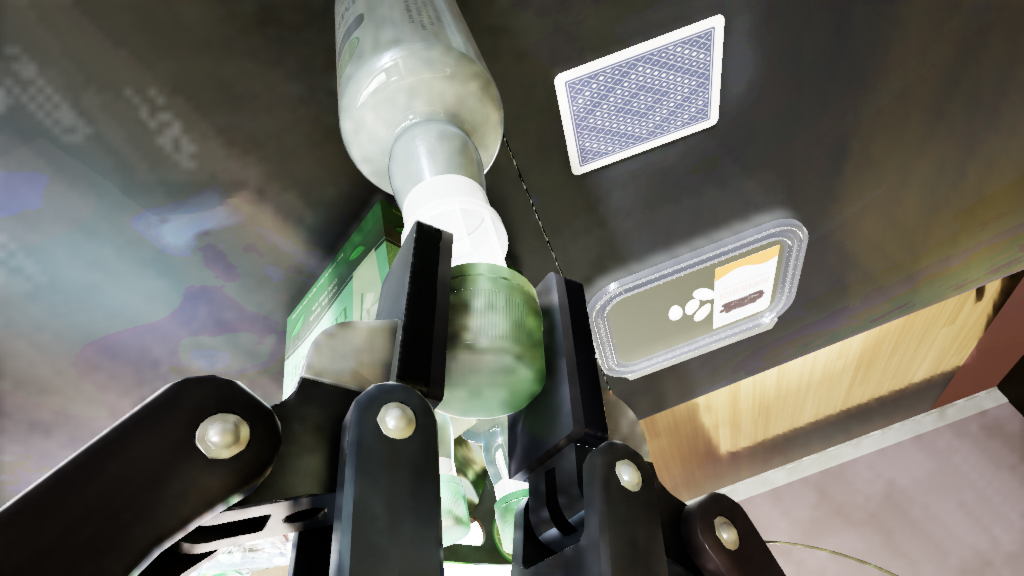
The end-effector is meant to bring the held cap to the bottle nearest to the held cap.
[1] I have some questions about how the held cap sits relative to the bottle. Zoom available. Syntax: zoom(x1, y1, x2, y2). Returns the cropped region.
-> zoom(400, 210, 600, 410)
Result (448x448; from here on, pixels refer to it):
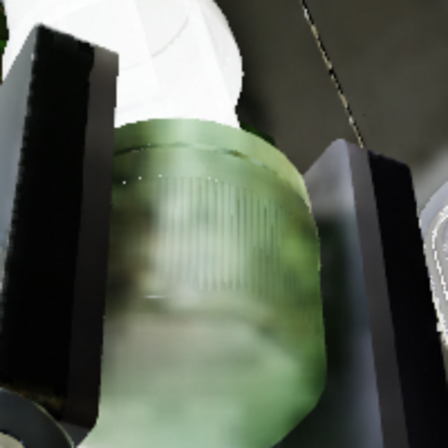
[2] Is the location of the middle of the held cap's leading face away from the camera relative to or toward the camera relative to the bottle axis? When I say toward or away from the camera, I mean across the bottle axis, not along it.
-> Away
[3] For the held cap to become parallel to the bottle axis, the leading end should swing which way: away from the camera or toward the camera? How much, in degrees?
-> 3.2 degrees toward
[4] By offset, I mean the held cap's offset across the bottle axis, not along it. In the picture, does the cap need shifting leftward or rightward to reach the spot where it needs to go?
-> It needs shifting leftward.
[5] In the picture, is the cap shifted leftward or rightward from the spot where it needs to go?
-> It's shifted rightward.
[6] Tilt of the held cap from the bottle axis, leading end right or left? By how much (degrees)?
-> 11.7 degrees right
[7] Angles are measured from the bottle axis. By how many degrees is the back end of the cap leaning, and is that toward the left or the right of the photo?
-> 11.7°, toward the left.
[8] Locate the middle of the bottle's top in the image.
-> (145, 165)
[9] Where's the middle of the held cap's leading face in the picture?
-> (177, 214)
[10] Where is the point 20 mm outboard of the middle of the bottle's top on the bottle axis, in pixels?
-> (188, 333)
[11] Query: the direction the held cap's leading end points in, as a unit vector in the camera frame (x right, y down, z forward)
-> [-0.03, -0.71, 0.70]
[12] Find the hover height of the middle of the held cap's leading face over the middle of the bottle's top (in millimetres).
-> 5.1
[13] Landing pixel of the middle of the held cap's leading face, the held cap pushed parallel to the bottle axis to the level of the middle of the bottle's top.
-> (166, 175)
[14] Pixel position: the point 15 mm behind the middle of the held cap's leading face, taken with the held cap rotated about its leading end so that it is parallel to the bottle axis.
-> (212, 342)
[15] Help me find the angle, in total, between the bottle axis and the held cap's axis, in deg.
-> 12.2
